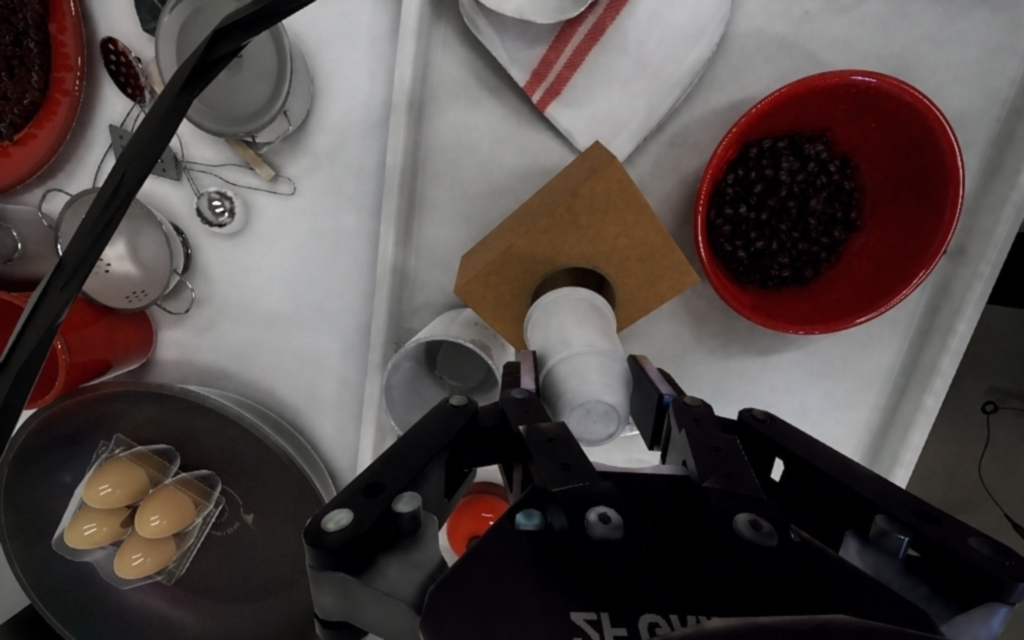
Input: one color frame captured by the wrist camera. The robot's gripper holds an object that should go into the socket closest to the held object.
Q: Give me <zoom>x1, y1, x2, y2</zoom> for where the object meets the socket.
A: <zoom>450, 220, 740, 510</zoom>
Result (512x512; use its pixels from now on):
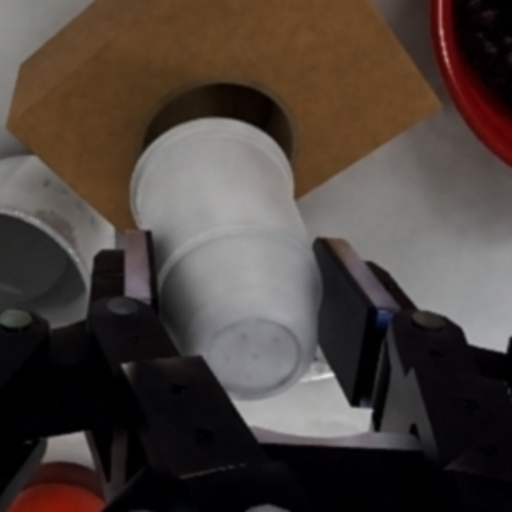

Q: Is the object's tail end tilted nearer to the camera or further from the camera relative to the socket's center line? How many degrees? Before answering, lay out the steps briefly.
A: If it were straight, the object would be seen about 35° from end-on
It's seen about 28° from end-on
Its tail end leans 35 - 28 = 7° nearer to the camera, so its leading end points further from the camera
=> 7 degrees nearer

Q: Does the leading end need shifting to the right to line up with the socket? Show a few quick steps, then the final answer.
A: Leading end at (210, 191), socket at (216, 151)
Gap along the axis ≈ 28.5 mm
Pushed straight in, it lands at (199, 141)
Its miss has a component of 14.7 px to the left
Scale that way ≈ 3.11 px/mm
Offset = 14.7 / 3.11 = 4.7 mm
=> yes

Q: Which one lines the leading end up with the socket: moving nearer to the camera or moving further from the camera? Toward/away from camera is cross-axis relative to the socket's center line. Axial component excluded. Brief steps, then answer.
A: Leading end at (210, 191), socket at (216, 151)
Gap along the axis ≈ 28.5 mm
Pushed straight in, it lands at (199, 141)
Its miss has a component of 13.7 px nearer to the camera
Scale that way ≈ 2.61 px/mm
Offset = 13.7 / 2.61 = 5.2 mm
=> further
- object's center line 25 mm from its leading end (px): (221, 235)
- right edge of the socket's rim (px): (292, 133)
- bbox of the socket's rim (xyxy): [141, 83, 292, 212]
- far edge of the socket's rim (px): (230, 210)
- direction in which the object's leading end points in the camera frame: [0.02, -0.44, 0.90]
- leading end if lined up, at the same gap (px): (230, 201)
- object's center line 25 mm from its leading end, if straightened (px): (223, 245)
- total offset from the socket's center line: 7.1 mm
